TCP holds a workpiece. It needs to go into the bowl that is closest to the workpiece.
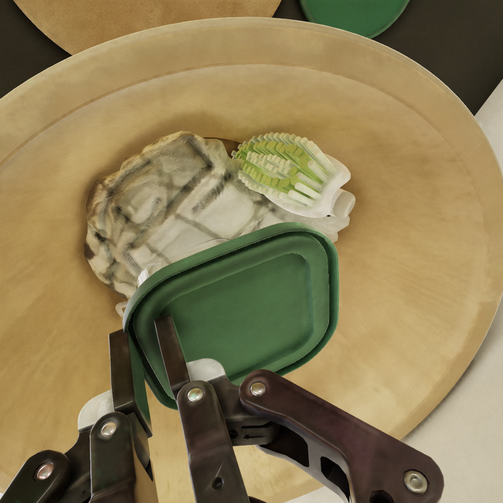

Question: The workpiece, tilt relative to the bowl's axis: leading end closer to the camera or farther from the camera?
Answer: Closer

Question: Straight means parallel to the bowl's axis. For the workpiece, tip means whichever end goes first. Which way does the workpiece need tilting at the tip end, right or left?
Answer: Right

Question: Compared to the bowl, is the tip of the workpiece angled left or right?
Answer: Left.

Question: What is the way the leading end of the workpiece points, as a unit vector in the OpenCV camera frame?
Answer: [-0.39, -0.57, 0.72]

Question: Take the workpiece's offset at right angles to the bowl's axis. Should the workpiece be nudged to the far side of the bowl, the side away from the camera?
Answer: Yes

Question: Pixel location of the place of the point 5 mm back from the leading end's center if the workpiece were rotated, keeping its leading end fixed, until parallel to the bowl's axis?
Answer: (243, 328)

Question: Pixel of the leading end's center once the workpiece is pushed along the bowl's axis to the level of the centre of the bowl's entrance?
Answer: (235, 303)

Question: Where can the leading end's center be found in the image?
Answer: (241, 320)

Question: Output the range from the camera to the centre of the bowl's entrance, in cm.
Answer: 22.4 cm

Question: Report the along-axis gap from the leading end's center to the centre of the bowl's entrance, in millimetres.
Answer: 13.3

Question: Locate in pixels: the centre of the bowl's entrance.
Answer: (250, 350)

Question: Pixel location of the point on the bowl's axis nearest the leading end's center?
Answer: (256, 369)

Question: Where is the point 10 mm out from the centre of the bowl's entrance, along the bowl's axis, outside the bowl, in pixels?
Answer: (254, 364)
